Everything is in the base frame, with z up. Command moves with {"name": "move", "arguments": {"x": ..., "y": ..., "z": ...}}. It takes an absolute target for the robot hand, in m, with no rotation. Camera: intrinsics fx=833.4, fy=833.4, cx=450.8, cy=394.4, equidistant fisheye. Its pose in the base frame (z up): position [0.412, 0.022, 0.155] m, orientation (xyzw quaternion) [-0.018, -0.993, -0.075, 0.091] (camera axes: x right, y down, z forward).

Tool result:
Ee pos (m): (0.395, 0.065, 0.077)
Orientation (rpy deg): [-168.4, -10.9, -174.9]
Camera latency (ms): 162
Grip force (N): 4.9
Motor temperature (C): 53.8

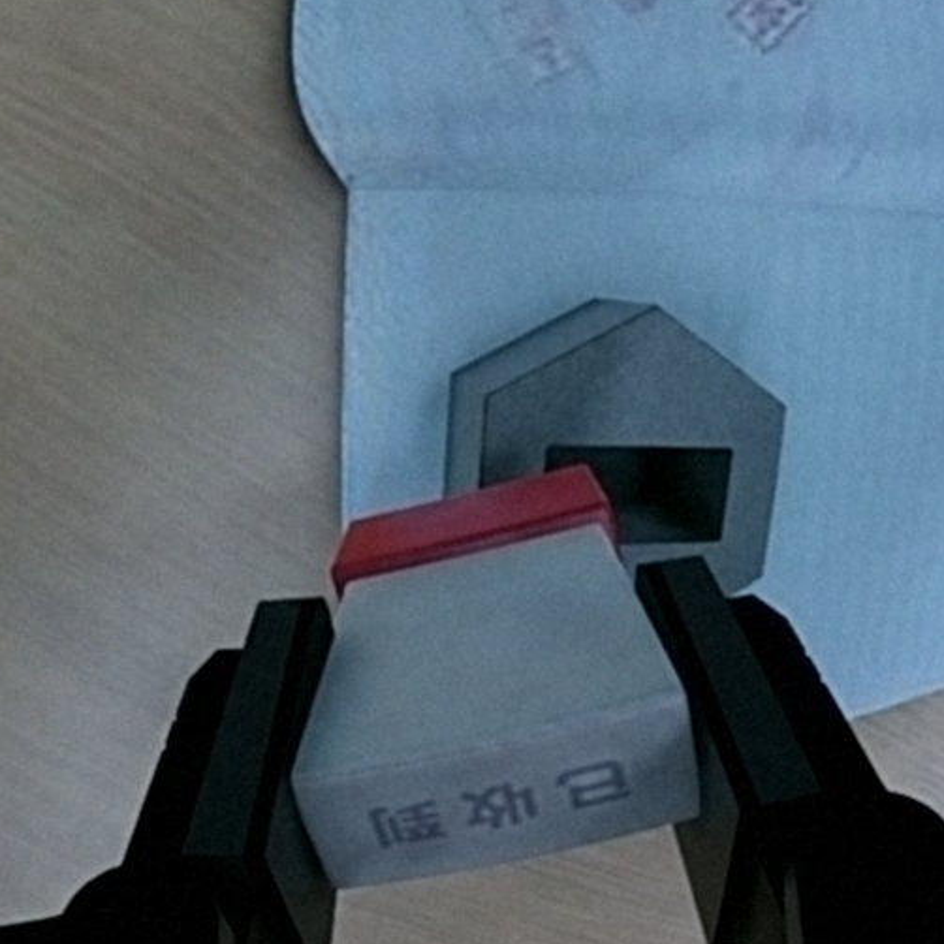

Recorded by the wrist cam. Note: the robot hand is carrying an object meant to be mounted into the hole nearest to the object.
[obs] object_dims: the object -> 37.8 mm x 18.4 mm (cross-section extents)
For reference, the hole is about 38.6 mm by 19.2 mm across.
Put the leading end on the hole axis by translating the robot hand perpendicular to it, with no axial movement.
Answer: {"name": "move", "arguments": {"x": 0.360, "y": 0.065, "z": 0.077}}
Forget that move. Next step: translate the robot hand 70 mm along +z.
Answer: {"name": "move", "arguments": {"x": 0.395, "y": 0.065, "z": 0.147}}
